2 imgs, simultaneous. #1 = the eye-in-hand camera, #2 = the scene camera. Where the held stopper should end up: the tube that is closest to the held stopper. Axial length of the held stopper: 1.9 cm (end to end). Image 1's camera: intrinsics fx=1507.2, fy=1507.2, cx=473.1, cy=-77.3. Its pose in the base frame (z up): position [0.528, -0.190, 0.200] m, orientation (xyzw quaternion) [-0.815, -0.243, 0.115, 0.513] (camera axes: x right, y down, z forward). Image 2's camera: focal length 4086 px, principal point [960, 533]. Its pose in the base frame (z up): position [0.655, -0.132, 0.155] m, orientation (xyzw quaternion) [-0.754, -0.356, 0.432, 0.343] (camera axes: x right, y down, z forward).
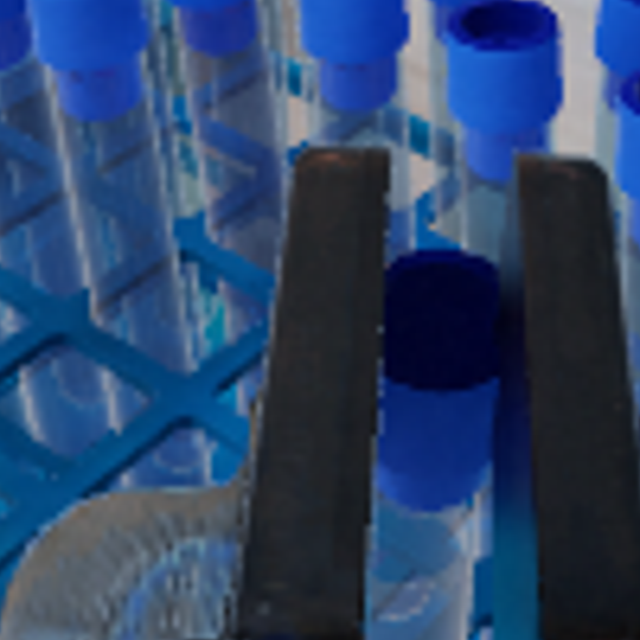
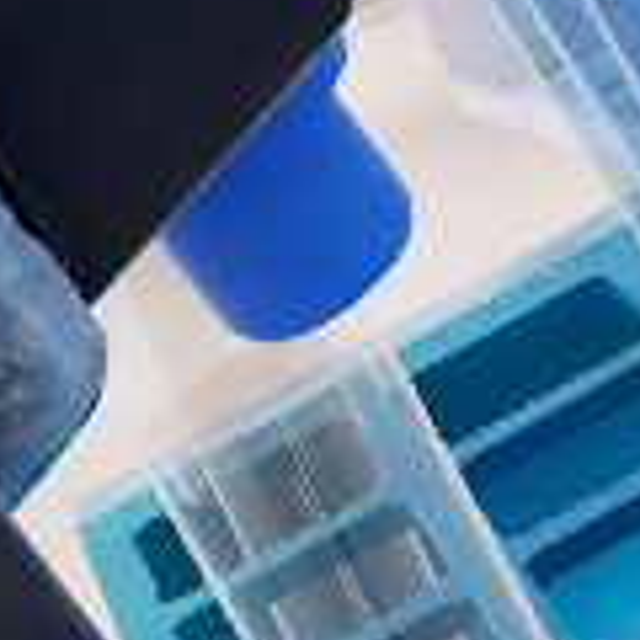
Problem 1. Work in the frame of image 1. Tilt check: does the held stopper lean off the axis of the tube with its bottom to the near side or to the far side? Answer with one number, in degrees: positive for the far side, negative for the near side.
11
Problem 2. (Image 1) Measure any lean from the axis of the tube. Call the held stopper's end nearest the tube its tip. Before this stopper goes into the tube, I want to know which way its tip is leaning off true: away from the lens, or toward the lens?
Away from the lens
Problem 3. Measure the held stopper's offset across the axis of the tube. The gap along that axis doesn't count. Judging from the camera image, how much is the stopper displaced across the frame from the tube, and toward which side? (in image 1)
2 mm toward the right
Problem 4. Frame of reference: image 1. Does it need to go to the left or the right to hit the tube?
left
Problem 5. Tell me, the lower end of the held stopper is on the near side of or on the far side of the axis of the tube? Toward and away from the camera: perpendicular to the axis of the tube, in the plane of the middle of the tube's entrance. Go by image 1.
far side
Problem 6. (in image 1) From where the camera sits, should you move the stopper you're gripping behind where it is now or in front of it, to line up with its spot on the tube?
In front
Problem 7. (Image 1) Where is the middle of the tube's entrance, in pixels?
[402, 531]
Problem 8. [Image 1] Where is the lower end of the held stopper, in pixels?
[428, 461]
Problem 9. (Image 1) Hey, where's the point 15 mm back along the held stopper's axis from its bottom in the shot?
[437, 348]
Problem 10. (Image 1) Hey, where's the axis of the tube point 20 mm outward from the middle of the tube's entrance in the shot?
[413, 335]
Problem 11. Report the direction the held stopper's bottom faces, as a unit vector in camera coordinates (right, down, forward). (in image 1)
[-0.06, 0.79, 0.61]
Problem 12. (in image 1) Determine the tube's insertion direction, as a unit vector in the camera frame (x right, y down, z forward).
[-0.06, 0.89, 0.45]
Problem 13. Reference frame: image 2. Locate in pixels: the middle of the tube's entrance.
[253, 384]
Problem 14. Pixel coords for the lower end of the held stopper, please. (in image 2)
[329, 273]
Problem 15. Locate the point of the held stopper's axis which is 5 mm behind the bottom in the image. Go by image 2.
[261, 187]
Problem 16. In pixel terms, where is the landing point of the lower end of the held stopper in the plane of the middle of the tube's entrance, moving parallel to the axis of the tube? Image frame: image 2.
[354, 318]
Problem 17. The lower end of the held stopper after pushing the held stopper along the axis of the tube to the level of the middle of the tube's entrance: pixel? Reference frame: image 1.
[427, 482]
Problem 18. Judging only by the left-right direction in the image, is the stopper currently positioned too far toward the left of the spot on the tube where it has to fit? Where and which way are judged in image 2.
No
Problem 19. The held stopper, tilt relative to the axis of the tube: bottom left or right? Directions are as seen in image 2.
right
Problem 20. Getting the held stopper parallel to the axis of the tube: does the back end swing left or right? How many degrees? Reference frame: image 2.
right, 9 deg
